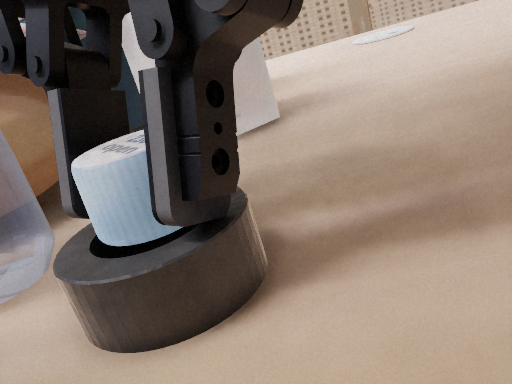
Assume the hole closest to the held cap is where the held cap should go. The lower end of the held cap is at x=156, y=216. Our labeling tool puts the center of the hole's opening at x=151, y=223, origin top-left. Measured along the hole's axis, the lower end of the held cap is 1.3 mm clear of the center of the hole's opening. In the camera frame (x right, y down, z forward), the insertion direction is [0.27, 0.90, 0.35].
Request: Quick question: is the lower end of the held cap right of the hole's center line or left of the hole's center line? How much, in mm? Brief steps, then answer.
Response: Bottom at x=156, y=216, hole at x=151, y=223
Gap along the axis ≈ 1.3 mm
Pushed straight in, it lands at x=157, y=219
Its miss has a component of 7.0 px right
Scale that way ≈ 3.56 px/mm
Offset = 7.0 / 3.56 = 2.0 mm
Answer: Right, 2.0 mm

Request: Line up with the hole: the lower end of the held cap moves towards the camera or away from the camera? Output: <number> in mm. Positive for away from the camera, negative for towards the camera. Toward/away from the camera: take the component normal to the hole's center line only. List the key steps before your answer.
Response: Bottom at x=156, y=216, hole at x=151, y=223
Gap along the axis ≈ 1.3 mm
Pushed straight in, it lands at x=157, y=219
Its miss has a component of 1.2 px away from the camera
Scale that way ≈ 1.17 px/mm
Offset = 1.2 / 1.17 = 1.0 mm
Answer: -1.0

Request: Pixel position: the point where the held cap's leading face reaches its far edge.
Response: x=149, y=199

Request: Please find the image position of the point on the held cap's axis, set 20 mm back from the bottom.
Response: x=131, y=151

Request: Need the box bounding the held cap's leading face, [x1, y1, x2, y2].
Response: [98, 190, 212, 247]

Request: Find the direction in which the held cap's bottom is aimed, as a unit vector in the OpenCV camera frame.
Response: [0.27, 0.89, 0.36]

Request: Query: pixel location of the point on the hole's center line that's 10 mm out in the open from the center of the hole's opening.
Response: x=139, y=192

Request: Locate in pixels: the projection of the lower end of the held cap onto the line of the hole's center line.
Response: x=150, y=219
